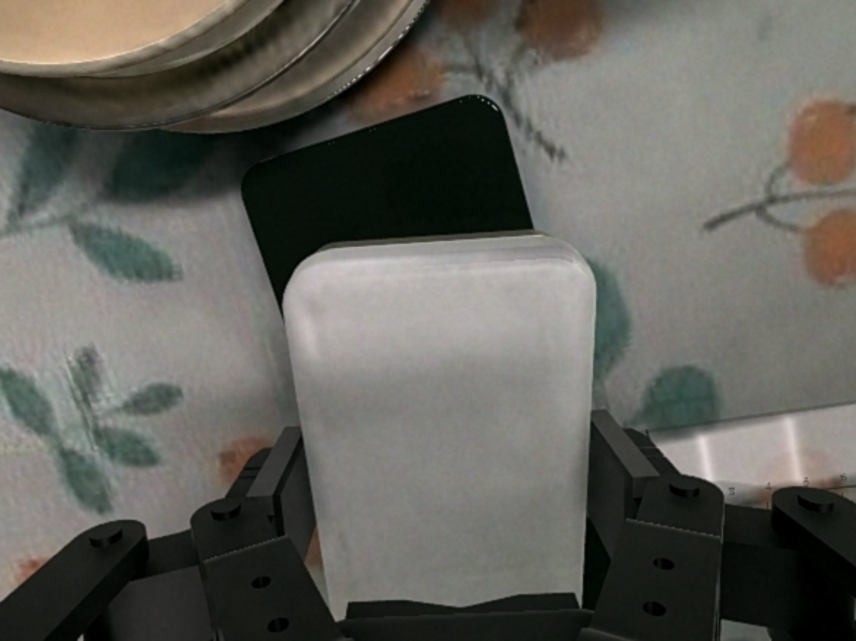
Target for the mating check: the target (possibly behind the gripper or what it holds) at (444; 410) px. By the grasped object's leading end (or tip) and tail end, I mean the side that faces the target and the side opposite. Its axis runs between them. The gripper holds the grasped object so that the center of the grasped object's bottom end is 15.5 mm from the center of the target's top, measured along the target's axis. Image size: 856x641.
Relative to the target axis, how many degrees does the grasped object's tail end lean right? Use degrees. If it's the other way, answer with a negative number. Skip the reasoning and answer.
5
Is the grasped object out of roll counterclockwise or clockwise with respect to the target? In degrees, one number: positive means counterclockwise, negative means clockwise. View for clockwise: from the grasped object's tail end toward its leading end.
-13
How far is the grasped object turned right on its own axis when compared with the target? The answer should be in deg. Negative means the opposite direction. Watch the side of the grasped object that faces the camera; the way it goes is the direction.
13
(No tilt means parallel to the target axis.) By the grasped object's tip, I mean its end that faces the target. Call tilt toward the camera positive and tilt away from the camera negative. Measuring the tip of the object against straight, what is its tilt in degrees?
+11°
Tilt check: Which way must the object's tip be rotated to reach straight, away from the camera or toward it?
The tip must be rotated 11° away from the camera.
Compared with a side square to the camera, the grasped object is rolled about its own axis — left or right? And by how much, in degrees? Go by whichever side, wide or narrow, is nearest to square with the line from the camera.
1° right
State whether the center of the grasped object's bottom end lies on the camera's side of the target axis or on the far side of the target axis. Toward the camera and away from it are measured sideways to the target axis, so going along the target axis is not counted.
Camera's side
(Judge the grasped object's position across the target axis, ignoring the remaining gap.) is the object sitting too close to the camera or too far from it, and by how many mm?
too close to the camera, 1 mm
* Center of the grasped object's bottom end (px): [444, 430]
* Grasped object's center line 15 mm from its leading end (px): [447, 468]
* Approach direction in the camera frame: [0.09, -0.18, 0.98]
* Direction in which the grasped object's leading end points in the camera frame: [0.01, -0.37, 0.93]
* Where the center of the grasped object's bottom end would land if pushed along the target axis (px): [445, 408]
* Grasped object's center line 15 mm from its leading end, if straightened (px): [442, 456]
